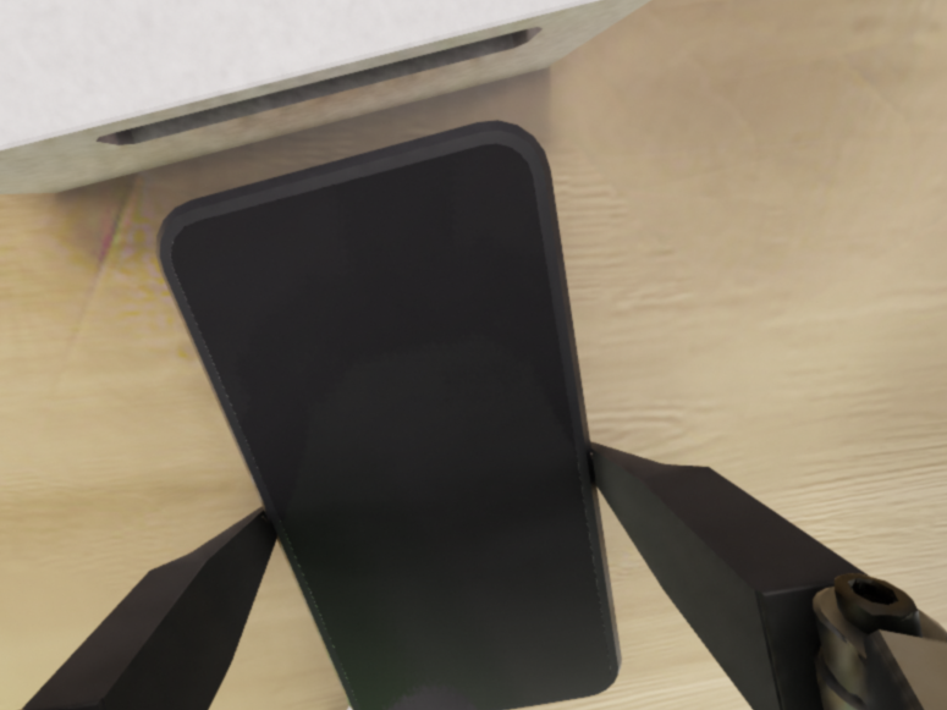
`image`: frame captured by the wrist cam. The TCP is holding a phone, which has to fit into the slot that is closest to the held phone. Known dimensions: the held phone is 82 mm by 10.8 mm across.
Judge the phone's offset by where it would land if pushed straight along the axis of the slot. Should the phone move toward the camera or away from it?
toward
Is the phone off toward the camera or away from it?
away
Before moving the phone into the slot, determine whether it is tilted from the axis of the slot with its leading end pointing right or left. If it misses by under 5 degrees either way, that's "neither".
neither
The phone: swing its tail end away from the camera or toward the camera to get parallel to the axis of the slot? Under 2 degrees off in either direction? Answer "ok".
ok
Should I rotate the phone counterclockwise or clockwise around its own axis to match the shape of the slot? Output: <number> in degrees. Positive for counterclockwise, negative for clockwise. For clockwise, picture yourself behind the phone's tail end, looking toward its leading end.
-5.9
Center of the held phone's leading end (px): (333, 162)
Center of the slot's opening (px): (324, 88)
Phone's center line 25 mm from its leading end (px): (367, 279)
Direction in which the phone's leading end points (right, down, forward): [-0.25, -0.93, -0.27]
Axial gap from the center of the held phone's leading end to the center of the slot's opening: 13.0 mm
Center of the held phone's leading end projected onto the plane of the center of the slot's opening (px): (314, 93)
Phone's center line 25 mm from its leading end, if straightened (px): (367, 279)
